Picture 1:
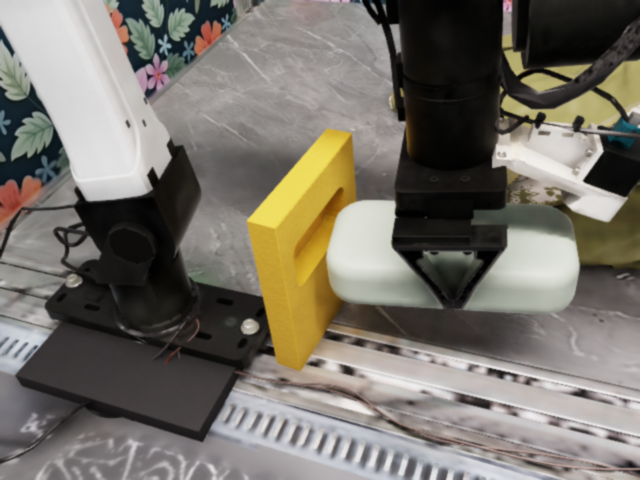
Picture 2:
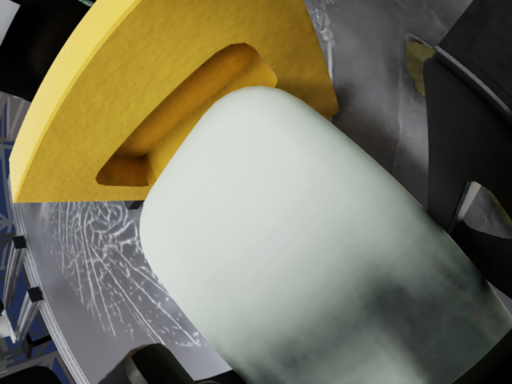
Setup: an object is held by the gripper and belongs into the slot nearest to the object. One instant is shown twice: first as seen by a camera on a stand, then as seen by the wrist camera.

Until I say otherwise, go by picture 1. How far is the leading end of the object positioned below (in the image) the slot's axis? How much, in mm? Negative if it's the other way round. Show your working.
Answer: Leading end at (332, 248), slot at (321, 235)
Gap along the axis ≈ 10.0 mm
Pushed straight in, it lands at (320, 245)
Its miss has a component of 10.3 px down in the image
Scale that way ≈ 1.31 px/mm
Offset = 10.3 / 1.31 = 7.9 mm
=> 7.9

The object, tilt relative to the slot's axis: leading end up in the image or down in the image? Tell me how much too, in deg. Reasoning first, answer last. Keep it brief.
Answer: Leading end at (332, 248)
50 mm back along its center line: (398, 251)
If it were straight, that would be at (394, 265)
The difference has a component of 14.5 px up in the image
At about 1.36 px/mm, that's 14.5 / 1.36 = 10.7 mm
Its back end leans asin(10.7 / 50) = 12° that way, so its leading end points down in the image
=> 12° down

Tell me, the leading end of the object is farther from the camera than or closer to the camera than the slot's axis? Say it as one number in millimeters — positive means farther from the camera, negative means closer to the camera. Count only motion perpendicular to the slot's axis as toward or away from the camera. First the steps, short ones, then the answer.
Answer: Picture 1: leading end at (332, 248), slot at (321, 235)
Picture 2: leading end at (197, 157), slot at (182, 130)
Let g be the gap along the axis, d the offset away from picture 1's camera, and s the offset downward in picture 1
s ≈ 7.8 mm
In picture 1 it looks 10.5 mm out along the axis: 0.92 g + 0.39 d = 10.5
In picture 2 it looks 1.1 mm across the axis (right is positive): 0.96 d - 0.29 s = 1.1
Solving: g = 9.9 mm, d = 3.5 mm
=> 3.5

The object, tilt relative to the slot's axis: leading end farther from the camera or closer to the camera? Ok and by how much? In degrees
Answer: 10° closer

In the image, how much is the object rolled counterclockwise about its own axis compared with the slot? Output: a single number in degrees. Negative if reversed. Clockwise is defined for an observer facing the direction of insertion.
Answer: -1
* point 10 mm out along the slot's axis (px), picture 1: (333, 238)
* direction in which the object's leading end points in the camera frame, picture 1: [-0.97, -0.04, 0.22]
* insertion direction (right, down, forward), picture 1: [-0.89, -0.24, 0.39]
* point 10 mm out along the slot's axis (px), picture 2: (191, 150)
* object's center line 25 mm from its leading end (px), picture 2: (235, 198)
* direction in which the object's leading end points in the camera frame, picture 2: [-0.66, -0.68, 0.31]
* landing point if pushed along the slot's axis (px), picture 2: (188, 138)
